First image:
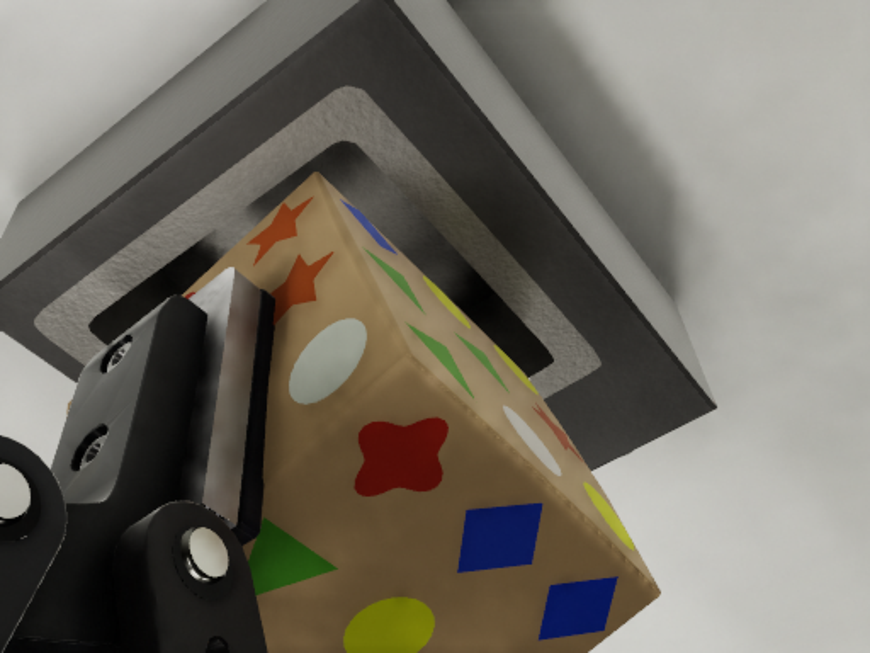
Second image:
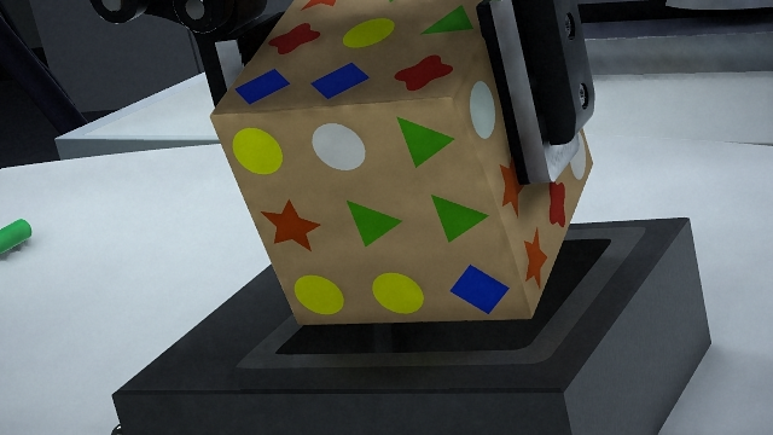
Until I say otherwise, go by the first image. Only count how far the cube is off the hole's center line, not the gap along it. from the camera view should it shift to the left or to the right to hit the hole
to the right
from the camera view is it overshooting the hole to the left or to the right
to the left
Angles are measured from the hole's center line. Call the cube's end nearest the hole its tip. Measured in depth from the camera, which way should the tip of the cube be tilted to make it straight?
Toward the camera
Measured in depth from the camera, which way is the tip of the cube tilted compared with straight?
Away from the camera
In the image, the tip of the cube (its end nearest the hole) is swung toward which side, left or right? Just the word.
left
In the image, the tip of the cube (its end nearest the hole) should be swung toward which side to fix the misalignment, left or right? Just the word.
right
